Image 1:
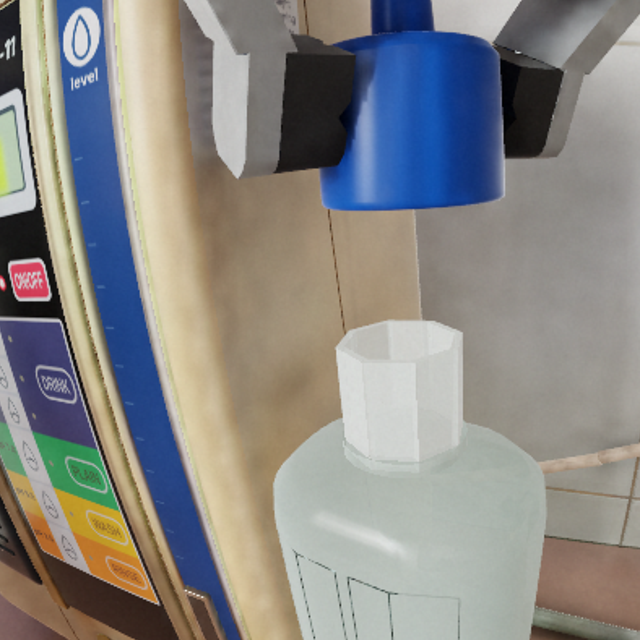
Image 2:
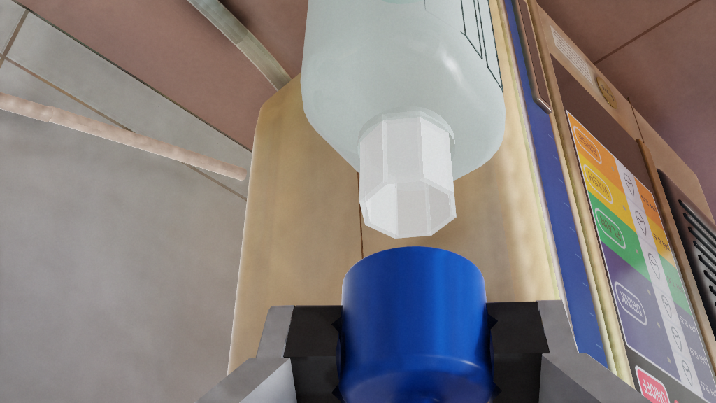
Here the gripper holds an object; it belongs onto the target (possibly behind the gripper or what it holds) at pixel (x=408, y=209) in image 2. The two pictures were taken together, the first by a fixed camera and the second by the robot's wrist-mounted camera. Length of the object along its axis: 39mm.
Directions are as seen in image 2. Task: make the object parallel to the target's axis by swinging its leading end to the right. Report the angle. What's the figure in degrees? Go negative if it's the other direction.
0
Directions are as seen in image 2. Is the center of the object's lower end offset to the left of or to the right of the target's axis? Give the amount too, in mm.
0 mm
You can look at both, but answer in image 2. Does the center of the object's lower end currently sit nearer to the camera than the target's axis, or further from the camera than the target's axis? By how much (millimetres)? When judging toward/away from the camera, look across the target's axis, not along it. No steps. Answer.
8 mm nearer
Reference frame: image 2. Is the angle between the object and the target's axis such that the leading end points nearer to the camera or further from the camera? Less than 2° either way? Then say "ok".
ok
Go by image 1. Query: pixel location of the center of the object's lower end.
(413, 200)
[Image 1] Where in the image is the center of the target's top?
(400, 339)
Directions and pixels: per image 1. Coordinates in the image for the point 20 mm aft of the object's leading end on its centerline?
(405, 77)
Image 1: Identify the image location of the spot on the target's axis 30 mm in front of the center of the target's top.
(391, 174)
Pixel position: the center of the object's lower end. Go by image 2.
(412, 284)
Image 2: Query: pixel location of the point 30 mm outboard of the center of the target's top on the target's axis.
(412, 320)
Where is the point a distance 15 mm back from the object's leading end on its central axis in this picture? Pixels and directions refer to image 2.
(415, 351)
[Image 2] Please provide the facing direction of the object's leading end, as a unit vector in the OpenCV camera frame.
[0.02, -0.79, 0.62]
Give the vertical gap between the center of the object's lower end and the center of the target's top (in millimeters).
26
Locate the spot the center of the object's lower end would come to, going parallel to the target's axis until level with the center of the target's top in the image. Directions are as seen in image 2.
(409, 188)
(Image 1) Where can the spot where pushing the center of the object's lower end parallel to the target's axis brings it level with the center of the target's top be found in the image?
(420, 352)
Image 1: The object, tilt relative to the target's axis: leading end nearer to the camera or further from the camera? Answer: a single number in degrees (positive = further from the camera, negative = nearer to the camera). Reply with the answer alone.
-1
